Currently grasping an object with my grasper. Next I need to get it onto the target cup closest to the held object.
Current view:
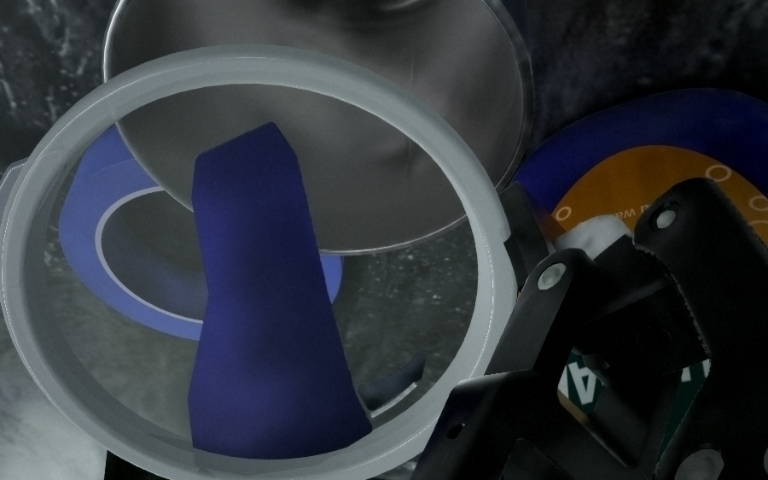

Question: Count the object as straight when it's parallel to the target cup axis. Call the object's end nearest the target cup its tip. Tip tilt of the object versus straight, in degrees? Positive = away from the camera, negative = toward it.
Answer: +21°
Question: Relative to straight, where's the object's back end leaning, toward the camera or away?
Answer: It's leaning toward the camera.
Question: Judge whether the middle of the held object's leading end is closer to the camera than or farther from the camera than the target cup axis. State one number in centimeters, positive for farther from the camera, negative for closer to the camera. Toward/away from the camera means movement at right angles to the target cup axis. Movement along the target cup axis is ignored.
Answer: 1.3
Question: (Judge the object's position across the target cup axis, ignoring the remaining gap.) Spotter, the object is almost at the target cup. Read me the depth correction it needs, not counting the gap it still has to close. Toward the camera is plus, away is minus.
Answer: +13 mm
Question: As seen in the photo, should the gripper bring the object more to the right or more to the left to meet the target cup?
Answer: It should bring it more to the right.
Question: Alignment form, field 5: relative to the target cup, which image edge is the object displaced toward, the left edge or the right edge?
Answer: Left edge
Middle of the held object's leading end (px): (263, 298)
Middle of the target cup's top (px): (317, 115)
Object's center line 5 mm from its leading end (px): (261, 312)
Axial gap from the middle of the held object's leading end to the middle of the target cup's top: 3.9 cm
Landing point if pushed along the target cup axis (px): (291, 156)
